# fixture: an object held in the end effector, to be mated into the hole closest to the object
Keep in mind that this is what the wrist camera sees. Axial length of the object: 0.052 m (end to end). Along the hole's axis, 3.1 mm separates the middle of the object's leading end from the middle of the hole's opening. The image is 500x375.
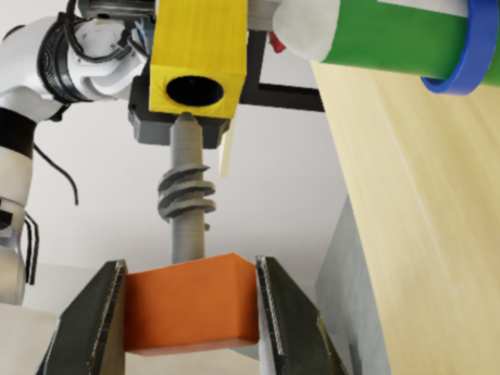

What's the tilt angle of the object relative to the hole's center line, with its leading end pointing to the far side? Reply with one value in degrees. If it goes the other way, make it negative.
4
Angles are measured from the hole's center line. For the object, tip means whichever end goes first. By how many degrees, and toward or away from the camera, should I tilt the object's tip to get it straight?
4 degrees, toward the camera.
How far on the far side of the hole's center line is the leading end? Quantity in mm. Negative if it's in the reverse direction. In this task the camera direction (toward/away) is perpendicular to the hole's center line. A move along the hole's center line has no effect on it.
4
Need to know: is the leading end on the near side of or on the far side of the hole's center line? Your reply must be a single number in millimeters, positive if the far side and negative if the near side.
4
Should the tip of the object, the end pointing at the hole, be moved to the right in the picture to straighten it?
Yes
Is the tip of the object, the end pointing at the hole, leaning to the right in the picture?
No
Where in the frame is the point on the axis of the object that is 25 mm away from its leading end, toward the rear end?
(186,216)
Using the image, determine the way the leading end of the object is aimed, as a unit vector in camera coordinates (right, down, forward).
[-0.01, -0.87, 0.49]
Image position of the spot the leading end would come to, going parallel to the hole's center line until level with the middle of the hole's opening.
(186,102)
